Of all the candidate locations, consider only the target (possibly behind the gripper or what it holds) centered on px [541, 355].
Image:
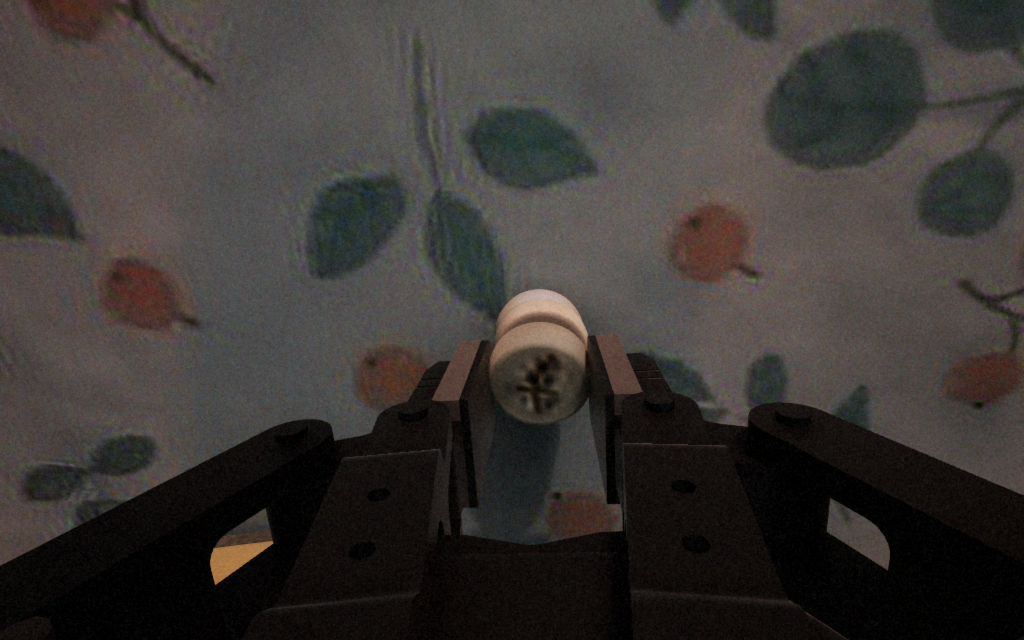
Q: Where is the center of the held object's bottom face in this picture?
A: (539, 362)
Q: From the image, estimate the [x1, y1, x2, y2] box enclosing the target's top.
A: [494, 310, 588, 396]
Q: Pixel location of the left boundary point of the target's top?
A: (494, 354)
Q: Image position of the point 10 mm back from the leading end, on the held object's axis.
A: (539, 386)
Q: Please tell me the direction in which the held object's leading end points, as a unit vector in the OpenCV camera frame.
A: [0.05, -0.48, 0.87]
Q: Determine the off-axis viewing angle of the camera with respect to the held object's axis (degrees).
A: 33
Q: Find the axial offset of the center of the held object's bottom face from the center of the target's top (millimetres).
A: 3.8
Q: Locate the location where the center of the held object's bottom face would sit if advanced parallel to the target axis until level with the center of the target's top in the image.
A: (540, 355)
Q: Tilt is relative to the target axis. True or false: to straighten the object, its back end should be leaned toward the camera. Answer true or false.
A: true
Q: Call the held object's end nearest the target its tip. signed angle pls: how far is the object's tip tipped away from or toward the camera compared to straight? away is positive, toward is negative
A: -8°
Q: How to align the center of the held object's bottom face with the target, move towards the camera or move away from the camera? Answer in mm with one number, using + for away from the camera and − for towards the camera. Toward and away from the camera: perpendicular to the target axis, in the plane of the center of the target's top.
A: -0.2
